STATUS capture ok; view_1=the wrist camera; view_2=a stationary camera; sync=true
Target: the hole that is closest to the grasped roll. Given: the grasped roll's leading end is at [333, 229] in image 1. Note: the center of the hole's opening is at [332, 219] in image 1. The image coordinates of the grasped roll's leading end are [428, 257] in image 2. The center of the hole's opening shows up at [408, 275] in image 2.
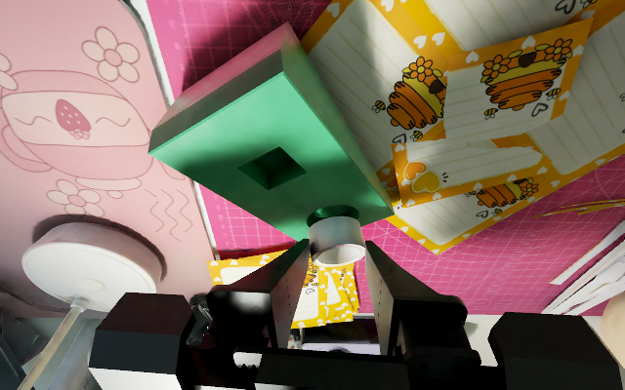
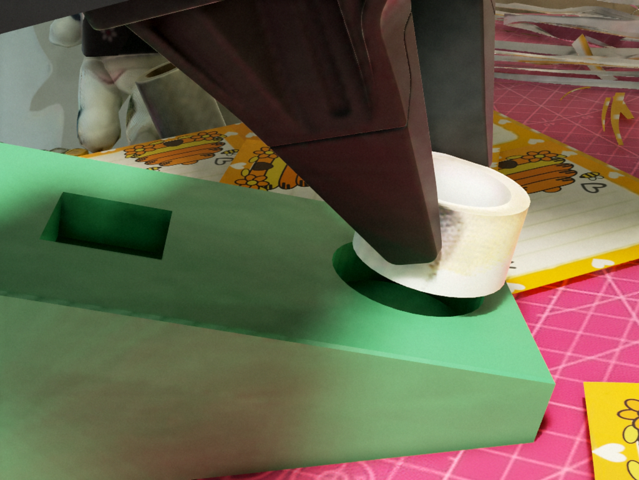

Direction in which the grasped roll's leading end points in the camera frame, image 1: [-0.13, -0.82, 0.55]
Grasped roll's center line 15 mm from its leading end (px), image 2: [446, 196]
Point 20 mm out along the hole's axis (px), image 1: [338, 247]
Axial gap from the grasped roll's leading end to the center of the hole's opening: 0.6 cm
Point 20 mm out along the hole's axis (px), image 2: [431, 195]
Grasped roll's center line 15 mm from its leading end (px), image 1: [337, 250]
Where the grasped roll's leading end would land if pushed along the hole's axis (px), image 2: [421, 281]
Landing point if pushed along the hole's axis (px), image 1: [332, 221]

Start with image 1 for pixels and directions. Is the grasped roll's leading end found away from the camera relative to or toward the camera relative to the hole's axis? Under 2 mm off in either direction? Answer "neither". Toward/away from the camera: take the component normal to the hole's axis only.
Away

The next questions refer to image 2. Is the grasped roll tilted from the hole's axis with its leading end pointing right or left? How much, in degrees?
Right, 1°
